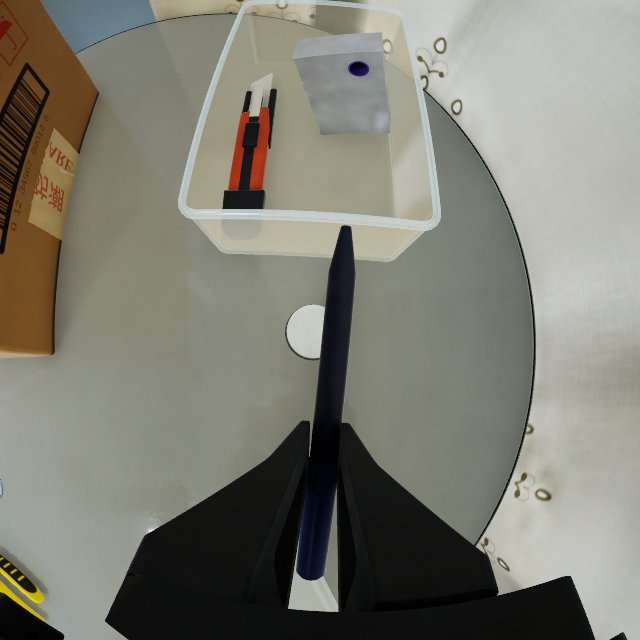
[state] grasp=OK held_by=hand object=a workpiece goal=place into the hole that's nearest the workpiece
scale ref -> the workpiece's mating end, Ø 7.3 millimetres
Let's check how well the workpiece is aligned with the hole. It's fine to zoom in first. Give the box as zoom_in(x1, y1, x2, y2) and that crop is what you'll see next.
zoom_in(180, 0, 510, 330)
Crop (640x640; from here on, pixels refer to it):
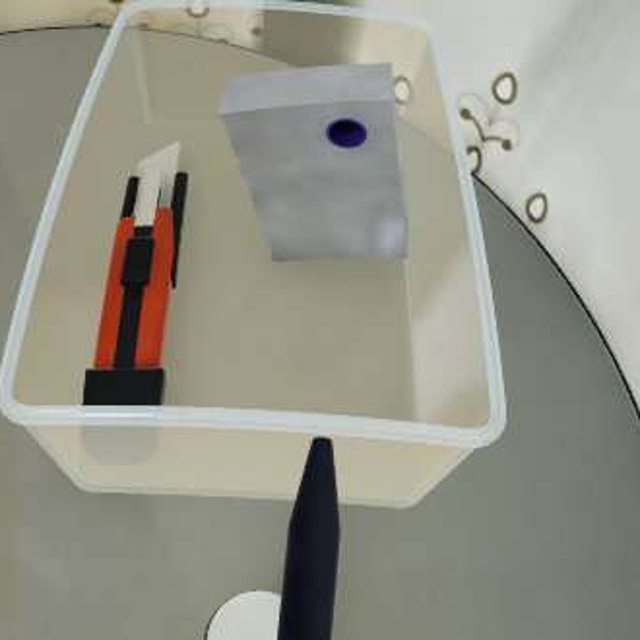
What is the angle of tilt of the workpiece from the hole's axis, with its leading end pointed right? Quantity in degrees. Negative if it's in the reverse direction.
0
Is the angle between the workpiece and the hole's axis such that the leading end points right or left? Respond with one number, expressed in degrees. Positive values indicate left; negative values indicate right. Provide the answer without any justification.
0
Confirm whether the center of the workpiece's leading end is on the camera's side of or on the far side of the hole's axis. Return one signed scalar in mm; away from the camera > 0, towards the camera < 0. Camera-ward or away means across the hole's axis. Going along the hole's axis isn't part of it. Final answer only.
4.1
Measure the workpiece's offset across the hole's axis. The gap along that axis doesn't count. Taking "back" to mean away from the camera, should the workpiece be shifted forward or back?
forward
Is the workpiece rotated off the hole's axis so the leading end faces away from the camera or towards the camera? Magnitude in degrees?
Towards, 1 degree
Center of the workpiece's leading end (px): (322, 436)
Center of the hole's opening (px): (346, 133)
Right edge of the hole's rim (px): (364, 135)
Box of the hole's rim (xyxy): [328, 120, 364, 146]
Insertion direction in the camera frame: [0.10, -0.98, 0.14]
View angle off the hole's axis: 38 degrees
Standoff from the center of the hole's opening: 87.4 mm
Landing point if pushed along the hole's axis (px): (345, 145)
